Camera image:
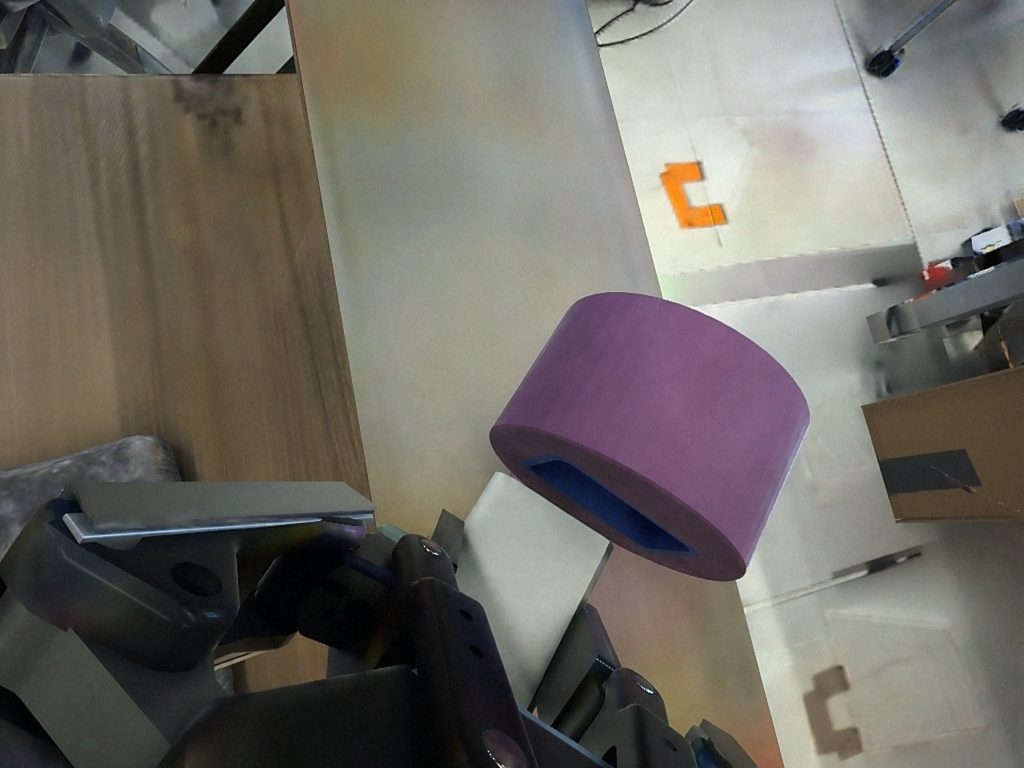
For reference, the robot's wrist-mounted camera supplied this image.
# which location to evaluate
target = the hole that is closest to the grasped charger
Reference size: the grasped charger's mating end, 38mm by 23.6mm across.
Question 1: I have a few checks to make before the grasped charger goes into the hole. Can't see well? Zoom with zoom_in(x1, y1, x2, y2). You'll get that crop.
zoom_in(360, 280, 790, 710)
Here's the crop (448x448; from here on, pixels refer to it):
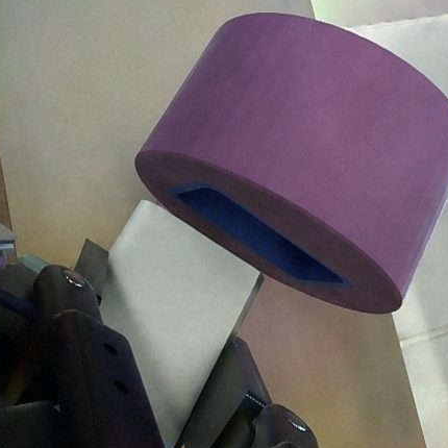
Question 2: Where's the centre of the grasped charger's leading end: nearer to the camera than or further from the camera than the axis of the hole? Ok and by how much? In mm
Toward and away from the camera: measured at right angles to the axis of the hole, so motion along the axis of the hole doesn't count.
Further, 12.8 mm
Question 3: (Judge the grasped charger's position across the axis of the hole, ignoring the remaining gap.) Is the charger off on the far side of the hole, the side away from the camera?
Yes
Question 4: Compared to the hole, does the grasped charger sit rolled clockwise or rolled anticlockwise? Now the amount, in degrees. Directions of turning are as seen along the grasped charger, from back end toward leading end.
Anticlockwise, 12°
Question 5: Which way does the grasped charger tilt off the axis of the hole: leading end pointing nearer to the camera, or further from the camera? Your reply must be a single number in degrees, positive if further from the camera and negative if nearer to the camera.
3
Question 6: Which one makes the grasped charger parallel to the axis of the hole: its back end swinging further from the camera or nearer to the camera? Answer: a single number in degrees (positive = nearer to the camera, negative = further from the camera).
-3
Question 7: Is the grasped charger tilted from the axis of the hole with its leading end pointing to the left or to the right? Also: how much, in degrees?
Left, 1°
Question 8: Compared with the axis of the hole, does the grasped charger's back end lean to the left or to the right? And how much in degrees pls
Right, 1°
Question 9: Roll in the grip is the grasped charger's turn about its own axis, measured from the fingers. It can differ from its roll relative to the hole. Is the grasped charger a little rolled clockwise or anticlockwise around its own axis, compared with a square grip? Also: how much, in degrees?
Anticlockwise, 8°
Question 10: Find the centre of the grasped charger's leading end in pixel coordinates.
(197,242)
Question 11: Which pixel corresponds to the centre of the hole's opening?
(256,236)
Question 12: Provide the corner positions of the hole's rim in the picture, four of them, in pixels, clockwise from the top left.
(173,194), (210,185), (351,284), (295,279)
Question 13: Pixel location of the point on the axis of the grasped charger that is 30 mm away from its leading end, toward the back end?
(139,343)
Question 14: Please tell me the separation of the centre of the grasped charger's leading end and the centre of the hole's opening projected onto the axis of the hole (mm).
6.4 mm
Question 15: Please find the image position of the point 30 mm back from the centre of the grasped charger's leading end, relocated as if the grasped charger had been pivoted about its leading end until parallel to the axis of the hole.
(139,343)
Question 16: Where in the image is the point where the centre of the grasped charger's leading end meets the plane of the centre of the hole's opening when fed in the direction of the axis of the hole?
(208,222)
